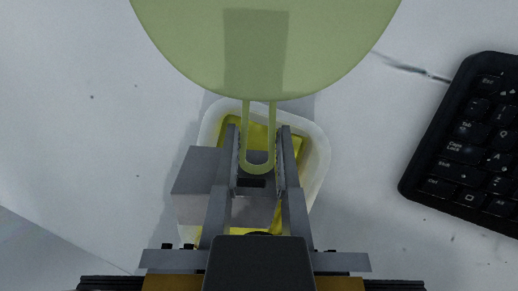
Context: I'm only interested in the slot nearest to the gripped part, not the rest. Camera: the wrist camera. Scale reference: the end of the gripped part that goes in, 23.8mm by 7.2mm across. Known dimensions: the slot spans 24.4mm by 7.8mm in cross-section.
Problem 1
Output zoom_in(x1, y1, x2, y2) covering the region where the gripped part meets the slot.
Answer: zoom_in(180, 60, 360, 240)
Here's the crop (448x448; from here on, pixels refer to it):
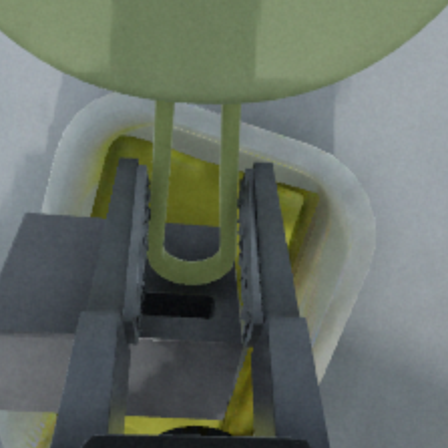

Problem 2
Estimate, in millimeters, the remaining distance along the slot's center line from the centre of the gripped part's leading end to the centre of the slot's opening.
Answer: 1.8 mm

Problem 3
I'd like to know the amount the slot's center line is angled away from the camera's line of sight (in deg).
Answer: 40 degrees

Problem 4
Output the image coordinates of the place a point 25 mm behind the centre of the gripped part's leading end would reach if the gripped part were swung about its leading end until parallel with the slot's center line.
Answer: [200, 209]

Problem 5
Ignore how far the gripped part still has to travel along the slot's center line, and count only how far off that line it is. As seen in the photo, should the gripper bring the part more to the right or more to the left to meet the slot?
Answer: It should bring it more to the left.

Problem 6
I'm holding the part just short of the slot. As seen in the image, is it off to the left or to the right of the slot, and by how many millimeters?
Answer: To the right, 4.7 mm

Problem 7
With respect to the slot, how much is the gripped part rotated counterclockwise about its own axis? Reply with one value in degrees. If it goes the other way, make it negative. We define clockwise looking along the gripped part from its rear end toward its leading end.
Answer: -1

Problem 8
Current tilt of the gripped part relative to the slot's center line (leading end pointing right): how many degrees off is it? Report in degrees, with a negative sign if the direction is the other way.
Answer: 4

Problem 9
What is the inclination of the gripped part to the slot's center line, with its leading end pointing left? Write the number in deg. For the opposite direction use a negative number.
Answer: -4

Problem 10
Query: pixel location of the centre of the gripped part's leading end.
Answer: [190, 278]

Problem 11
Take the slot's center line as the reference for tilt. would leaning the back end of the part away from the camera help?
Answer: no

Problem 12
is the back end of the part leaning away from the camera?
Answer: yes

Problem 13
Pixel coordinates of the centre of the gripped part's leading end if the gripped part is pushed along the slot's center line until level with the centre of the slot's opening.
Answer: [189, 283]

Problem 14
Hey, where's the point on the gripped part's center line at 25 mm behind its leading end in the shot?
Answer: [193, 203]

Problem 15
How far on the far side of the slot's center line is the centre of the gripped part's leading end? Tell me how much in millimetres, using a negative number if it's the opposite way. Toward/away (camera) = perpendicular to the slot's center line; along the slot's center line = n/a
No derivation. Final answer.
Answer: 8.6

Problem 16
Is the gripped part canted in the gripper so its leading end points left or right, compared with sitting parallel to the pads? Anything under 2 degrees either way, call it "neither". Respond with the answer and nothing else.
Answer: neither

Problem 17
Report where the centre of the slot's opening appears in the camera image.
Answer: [169, 304]
